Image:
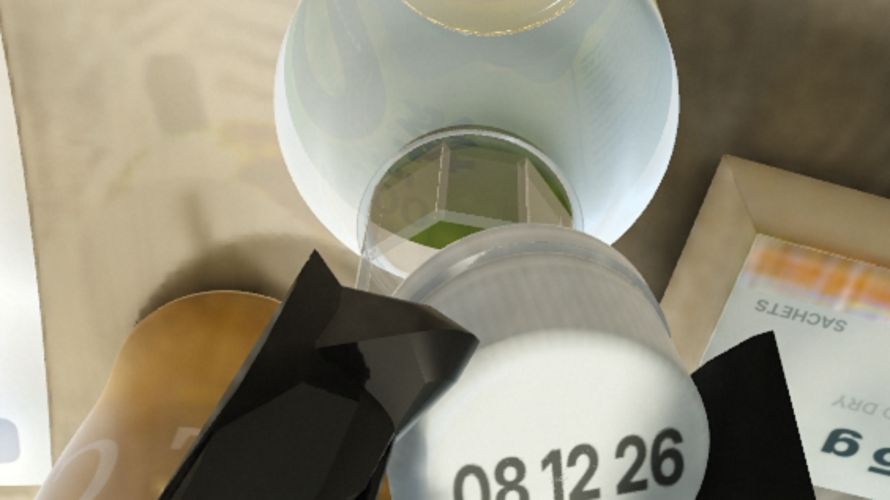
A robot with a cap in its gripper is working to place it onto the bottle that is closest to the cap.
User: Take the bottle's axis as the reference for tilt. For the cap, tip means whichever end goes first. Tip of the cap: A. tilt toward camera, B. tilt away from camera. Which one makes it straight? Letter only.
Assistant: A
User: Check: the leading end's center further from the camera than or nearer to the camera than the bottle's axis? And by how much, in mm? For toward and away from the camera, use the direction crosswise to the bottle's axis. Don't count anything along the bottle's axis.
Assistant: 0 mm
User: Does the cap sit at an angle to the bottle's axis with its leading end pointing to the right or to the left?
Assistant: left
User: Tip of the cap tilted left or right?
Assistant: Left
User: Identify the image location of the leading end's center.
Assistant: (515, 353)
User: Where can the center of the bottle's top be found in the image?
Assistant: (463, 310)
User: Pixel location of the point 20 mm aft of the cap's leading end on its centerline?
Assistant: (556, 470)
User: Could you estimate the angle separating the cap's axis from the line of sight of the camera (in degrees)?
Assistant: 34°
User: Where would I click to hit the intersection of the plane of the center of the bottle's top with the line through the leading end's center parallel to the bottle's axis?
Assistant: (514, 309)
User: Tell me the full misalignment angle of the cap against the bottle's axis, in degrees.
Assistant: 11°
